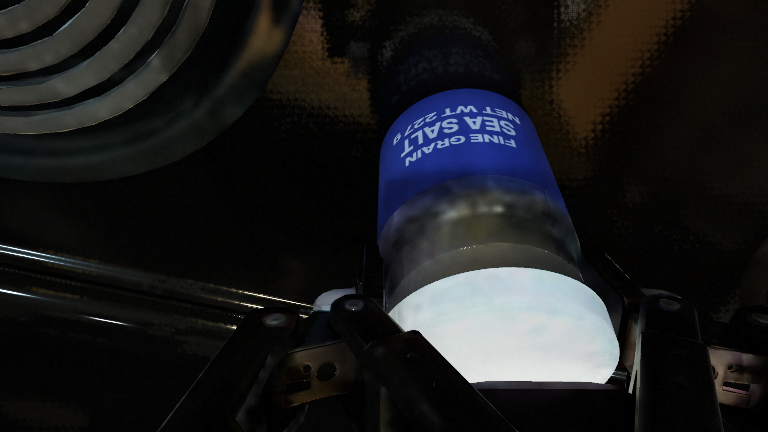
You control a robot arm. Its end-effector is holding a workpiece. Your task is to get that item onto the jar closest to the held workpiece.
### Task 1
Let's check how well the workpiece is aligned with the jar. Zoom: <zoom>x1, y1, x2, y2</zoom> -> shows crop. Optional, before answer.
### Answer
<zoom>330, 72, 690, 432</zoom>
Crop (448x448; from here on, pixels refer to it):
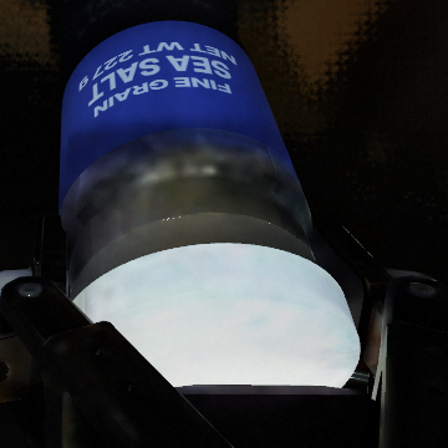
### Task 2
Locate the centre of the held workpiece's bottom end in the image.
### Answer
(199, 331)
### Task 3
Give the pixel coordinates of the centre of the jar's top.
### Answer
(193, 302)
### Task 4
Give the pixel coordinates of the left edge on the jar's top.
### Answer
(72, 321)
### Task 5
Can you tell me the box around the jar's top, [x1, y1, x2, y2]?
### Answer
[70, 214, 320, 369]
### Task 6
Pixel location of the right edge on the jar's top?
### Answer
(321, 282)
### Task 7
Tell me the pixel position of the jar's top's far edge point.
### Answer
(206, 368)
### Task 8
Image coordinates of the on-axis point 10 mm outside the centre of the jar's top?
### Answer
(200, 338)
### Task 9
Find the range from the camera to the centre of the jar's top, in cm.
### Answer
15.0 cm
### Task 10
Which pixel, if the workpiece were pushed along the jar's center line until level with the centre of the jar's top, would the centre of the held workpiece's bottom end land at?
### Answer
(195, 314)
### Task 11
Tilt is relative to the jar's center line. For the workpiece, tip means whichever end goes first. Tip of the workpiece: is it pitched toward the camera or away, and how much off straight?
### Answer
Toward, 3°
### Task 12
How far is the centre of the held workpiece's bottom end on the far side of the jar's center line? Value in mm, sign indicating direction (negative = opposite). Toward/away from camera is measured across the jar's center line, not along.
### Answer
5
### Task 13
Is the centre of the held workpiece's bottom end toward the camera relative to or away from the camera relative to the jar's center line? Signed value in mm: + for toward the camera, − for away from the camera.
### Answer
-5
